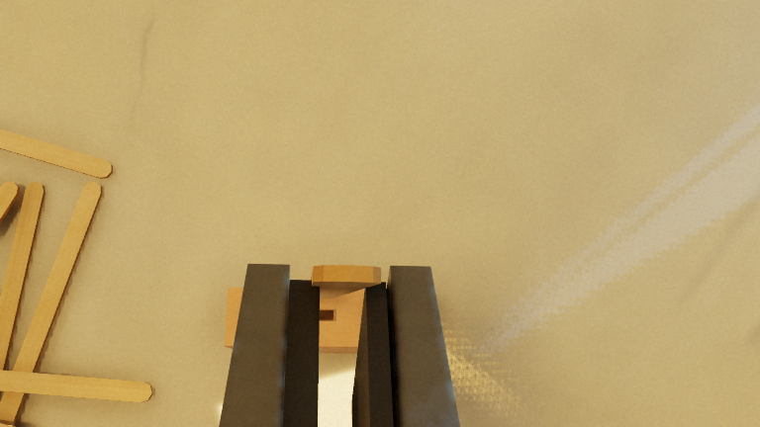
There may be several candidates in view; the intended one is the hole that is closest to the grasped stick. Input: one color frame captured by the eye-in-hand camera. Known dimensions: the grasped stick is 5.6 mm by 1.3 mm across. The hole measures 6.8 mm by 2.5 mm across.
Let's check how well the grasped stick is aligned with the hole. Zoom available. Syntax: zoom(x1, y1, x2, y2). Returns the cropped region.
zoom(260, 260, 360, 360)
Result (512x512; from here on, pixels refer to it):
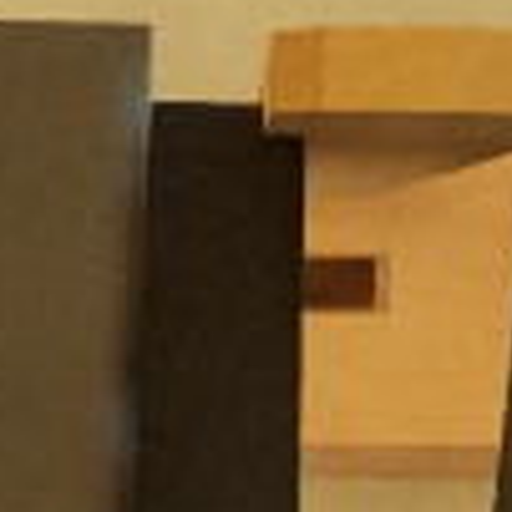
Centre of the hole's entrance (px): (305, 282)
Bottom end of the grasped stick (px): (303, 185)
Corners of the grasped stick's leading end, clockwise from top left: (257, 171), (350, 173), (350, 200), (256, 198)
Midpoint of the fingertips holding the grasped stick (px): (384, 398)
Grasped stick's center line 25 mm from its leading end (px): (313, 177)
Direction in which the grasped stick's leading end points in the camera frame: [-0.09, 0.11, 0.99]
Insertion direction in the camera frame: [0.05, 0.22, 0.97]
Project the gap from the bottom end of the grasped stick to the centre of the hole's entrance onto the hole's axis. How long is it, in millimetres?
Hard to tell from nearly end-on: roughly 0 to 7 mm. A look from the side would settle it.
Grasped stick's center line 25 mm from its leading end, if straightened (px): (234, 113)
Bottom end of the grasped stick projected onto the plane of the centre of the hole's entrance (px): (308, 191)
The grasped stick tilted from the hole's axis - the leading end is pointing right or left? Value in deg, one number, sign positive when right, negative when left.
-8
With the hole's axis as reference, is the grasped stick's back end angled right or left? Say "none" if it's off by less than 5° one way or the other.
Right
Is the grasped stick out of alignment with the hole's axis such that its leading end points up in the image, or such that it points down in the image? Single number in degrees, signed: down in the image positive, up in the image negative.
-6
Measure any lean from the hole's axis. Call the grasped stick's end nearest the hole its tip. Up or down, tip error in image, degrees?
Up 6°
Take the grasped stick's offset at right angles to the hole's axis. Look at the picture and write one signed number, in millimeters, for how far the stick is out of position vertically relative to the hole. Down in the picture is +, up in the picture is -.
-4 mm
